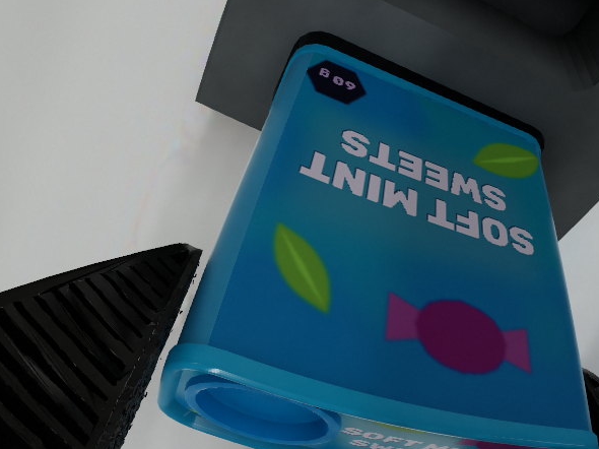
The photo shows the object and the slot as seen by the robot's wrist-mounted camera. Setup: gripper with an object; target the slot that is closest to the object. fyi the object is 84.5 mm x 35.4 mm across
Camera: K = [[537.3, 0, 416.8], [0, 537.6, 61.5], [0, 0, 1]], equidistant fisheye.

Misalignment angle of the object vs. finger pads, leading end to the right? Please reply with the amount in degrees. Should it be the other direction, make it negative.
0
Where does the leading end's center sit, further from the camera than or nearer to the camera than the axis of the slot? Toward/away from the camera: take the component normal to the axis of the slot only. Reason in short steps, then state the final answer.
Leading end at x=407, y=134, slot at x=410, y=126
Gap along the axis ≈ 1.7 mm
Pushed straight in, it lands at x=407, y=130
Its miss has a component of 4.8 px further from the camera
Scale that way ≈ 2.5 px/mm
Offset = 4.8 / 2.5 = 1.9 mm
Answer: Further
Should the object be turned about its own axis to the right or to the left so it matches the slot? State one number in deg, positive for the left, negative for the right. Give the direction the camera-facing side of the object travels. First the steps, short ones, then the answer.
Across its leading end, its midline runs from x=281, y=80 to x=520, y=179
Matched to the slot, that would run from x=282, y=79 to x=519, y=180
So it's rolled about 1° to the left
Answer: -1
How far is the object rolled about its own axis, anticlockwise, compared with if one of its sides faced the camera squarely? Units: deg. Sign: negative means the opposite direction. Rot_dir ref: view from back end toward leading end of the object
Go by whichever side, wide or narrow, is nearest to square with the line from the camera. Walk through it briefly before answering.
Across its leading end, its midline runs from x=281, y=80 to x=520, y=179
Square to the camera, that would run from x=275, y=122 to x=539, y=143
So it's rolled about 22° clockwise
Answer: -22
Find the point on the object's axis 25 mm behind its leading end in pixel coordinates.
x=402, y=189
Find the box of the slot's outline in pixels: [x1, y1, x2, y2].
[265, 21, 555, 208]
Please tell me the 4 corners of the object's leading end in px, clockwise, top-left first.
x=300, y=34, x=550, y=142, x=493, y=212, x=264, y=122
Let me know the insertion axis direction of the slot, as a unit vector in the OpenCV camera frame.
[0.04, -0.51, 0.86]
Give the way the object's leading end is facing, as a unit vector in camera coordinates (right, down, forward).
[0.03, -0.50, 0.86]
